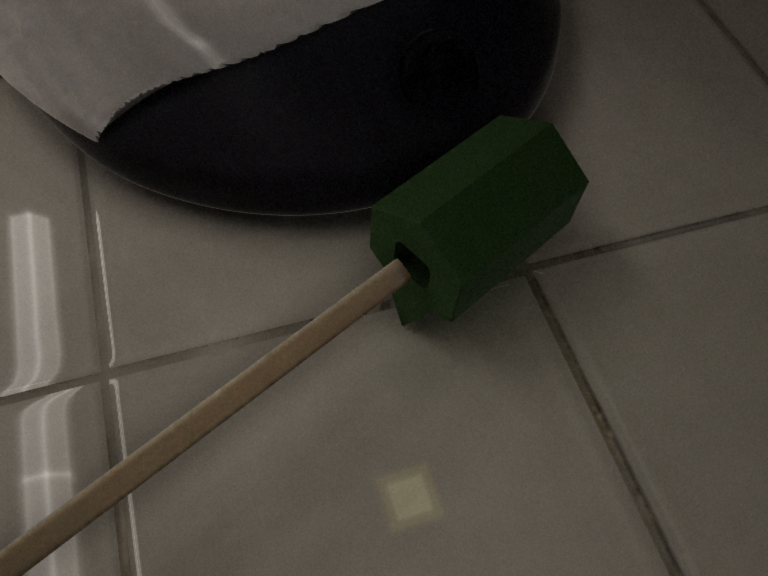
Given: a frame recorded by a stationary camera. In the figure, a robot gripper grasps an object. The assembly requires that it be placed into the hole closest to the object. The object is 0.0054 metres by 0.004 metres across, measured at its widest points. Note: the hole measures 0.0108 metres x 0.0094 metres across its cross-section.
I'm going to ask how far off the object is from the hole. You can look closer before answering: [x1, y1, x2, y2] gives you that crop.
[280, 200, 480, 400]
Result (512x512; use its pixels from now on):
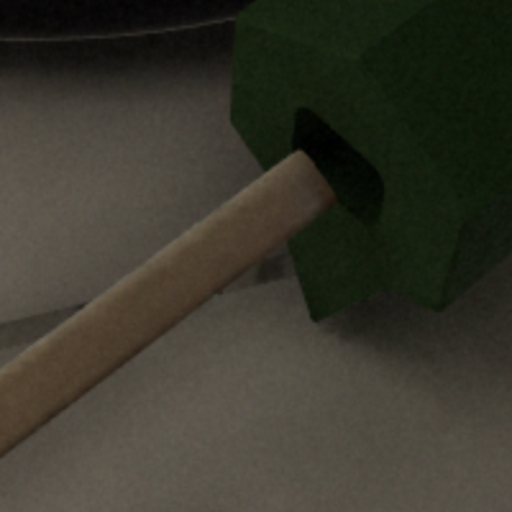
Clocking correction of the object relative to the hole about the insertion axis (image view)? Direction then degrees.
CCW 26 deg
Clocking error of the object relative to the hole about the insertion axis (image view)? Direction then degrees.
CW 26 deg
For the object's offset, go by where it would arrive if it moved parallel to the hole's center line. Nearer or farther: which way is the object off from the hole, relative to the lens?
Nearer
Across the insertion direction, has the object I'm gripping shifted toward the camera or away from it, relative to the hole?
It has shifted toward the camera.
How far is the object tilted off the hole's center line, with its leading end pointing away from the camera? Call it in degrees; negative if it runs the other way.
2
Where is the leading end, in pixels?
(312, 179)
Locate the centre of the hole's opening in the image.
(337, 167)
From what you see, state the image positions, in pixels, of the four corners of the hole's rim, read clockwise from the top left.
(297, 97), (387, 178), (375, 236), (290, 157)
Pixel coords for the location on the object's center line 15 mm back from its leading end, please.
(177, 281)
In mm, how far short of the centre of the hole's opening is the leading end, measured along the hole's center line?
3.9 mm
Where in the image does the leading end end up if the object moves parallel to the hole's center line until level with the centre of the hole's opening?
(345, 153)
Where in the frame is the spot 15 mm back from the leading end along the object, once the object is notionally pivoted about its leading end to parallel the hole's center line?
(177, 284)
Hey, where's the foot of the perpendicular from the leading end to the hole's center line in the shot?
(304, 193)
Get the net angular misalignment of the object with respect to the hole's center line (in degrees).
2 degrees
